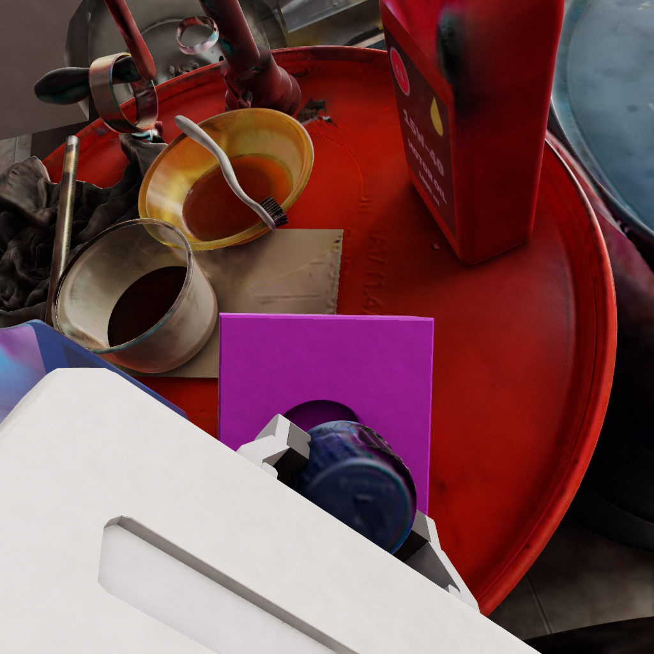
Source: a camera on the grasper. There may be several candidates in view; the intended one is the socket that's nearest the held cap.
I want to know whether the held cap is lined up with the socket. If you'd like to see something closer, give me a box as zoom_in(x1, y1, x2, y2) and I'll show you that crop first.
zoom_in(190, 320, 440, 570)
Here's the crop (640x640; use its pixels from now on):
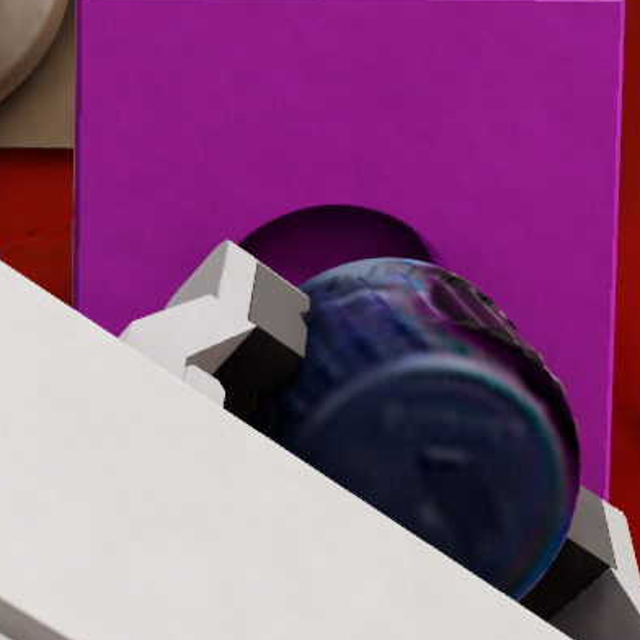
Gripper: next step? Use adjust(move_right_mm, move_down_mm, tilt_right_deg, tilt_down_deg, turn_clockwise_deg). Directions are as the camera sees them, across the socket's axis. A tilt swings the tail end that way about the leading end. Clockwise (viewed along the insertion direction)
adjust(-0.3, 0.4, 0, -1, 0)
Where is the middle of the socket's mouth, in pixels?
(331, 346)
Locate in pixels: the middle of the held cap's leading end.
(380, 415)
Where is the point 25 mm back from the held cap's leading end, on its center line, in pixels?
(423, 482)
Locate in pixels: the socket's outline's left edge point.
(188, 355)
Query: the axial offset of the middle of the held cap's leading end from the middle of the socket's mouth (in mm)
36.9 mm
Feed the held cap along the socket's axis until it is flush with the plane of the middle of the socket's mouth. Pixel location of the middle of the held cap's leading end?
(332, 343)
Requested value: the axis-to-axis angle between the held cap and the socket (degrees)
0.9°
